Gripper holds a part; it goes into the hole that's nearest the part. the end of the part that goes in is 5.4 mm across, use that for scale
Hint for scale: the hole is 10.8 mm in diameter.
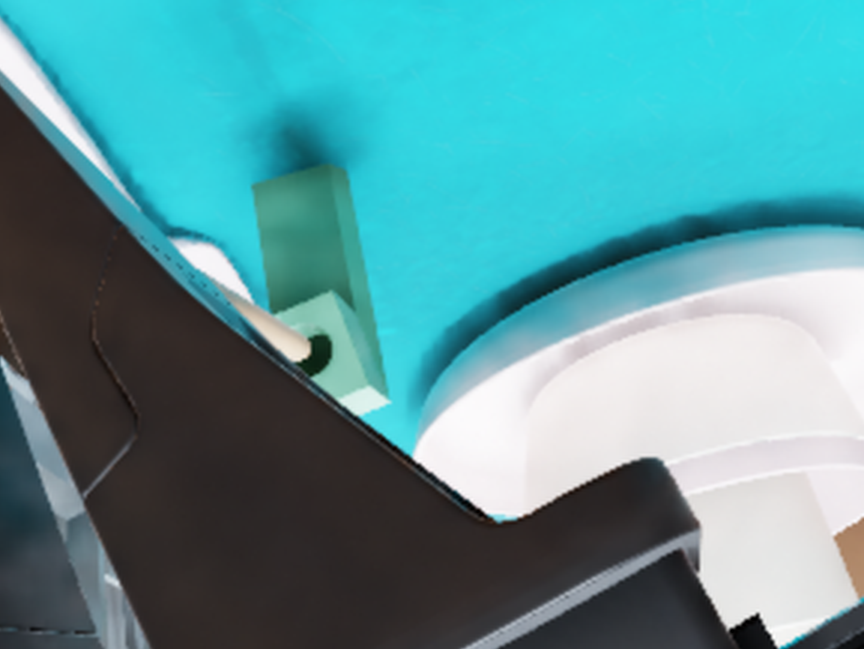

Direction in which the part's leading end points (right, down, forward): [0.25, 0.21, 0.95]
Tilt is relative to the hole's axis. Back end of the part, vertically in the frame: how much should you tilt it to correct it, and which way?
2°, up
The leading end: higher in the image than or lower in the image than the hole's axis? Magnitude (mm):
Lower, 1.5 mm
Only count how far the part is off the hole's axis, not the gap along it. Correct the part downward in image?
No
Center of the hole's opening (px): (305, 350)
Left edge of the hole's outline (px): (278, 351)
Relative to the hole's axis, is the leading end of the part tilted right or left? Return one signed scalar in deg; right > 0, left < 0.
0
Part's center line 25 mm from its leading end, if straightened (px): (268, 326)
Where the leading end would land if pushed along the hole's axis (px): (311, 357)
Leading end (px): (298, 348)
